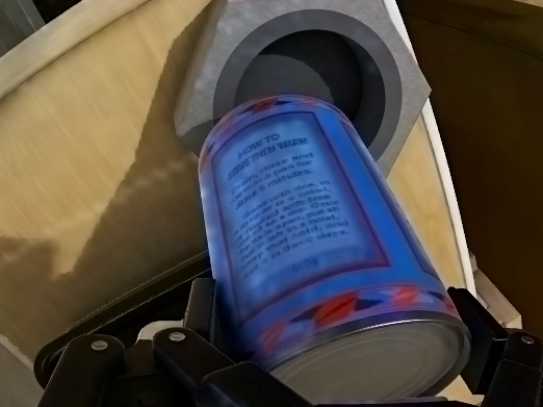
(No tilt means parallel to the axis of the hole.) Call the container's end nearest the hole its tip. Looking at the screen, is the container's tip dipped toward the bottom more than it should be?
No
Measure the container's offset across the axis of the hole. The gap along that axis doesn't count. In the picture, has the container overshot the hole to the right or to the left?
It has overshot to the left.
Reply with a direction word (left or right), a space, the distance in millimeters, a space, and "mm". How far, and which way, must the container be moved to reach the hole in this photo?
right 22 mm
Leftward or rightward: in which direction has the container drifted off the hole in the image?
Leftward
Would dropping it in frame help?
No
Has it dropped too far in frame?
Yes
